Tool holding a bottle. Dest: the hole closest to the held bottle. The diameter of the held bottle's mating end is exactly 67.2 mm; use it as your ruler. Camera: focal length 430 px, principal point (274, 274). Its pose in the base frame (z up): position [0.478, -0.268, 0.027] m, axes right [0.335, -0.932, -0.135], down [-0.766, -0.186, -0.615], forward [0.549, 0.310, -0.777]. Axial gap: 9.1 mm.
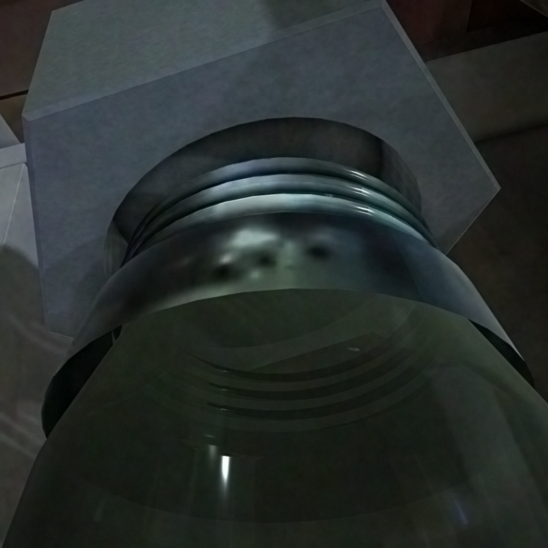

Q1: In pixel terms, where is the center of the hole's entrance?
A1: (271, 262)
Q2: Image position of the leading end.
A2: (281, 292)
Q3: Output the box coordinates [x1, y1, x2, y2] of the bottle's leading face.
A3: [125, 154, 436, 376]
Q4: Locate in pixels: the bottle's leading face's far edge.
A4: (302, 375)
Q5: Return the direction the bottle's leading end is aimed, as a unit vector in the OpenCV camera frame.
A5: [-0.02, -0.69, 0.72]
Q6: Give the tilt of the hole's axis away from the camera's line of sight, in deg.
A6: 49 degrees
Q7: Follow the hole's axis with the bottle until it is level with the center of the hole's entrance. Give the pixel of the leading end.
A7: (271, 260)
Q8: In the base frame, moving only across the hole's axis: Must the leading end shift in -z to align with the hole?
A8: Yes
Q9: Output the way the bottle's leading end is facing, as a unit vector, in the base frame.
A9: [0.92, 0.37, -0.13]
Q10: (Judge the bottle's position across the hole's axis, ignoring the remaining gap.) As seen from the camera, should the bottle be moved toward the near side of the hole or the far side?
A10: far
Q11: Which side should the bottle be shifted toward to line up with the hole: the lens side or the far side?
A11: the far side
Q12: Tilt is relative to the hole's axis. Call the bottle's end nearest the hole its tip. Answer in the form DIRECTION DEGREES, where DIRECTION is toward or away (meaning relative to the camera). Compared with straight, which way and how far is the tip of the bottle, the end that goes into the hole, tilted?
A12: away 8
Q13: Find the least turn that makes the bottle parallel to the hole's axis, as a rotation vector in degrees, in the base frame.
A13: [4, -6, 10]
